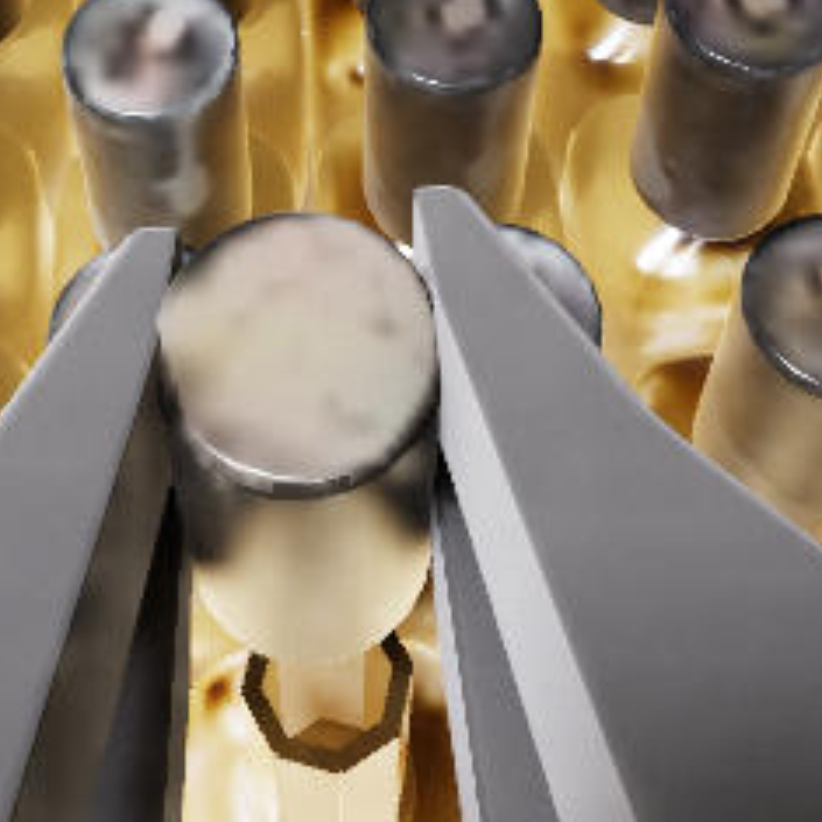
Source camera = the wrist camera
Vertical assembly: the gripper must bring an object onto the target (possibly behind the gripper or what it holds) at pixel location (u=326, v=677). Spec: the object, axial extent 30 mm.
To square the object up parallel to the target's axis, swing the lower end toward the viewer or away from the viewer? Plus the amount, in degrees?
Toward, 1°

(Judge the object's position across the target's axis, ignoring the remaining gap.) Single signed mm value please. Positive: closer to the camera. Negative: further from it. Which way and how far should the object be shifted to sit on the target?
4.4

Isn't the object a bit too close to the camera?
No
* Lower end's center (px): (309, 536)
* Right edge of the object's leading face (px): (431, 531)
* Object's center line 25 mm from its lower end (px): (299, 375)
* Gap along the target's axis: 13.7 mm
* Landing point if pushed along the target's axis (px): (312, 610)
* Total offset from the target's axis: 4.4 mm
